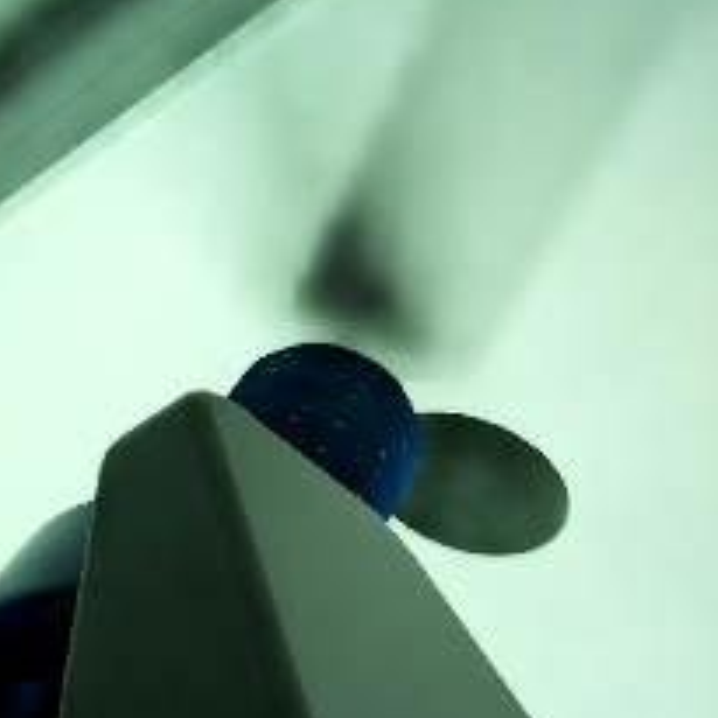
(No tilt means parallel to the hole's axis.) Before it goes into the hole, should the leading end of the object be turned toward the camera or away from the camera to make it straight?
toward
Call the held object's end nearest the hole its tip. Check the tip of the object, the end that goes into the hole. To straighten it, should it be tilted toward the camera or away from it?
Toward the camera
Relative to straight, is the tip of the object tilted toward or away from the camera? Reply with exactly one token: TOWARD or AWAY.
AWAY
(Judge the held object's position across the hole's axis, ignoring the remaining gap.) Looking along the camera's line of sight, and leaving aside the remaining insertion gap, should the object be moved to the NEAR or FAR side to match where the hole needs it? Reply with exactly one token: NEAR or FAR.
FAR
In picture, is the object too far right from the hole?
No
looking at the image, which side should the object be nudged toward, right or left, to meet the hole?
right
